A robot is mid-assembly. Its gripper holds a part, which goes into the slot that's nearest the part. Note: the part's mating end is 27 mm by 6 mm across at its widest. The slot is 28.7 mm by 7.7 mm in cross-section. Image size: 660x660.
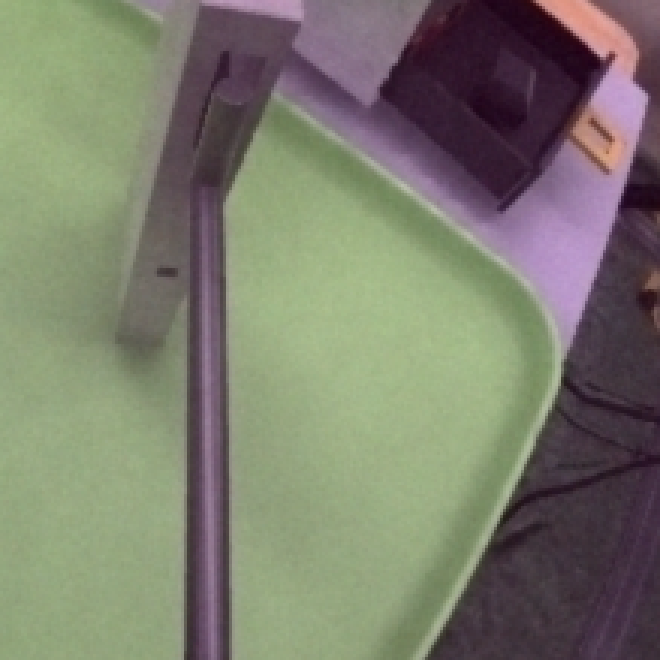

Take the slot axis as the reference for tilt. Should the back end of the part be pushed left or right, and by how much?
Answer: Left, 2°

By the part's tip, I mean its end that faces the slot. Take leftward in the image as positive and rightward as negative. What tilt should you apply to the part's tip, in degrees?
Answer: -2°

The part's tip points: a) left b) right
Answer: a

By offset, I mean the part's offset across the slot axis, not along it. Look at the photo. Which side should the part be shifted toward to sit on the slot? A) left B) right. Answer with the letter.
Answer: B

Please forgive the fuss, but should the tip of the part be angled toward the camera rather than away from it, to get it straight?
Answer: Yes

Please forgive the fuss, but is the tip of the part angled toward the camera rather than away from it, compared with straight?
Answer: No
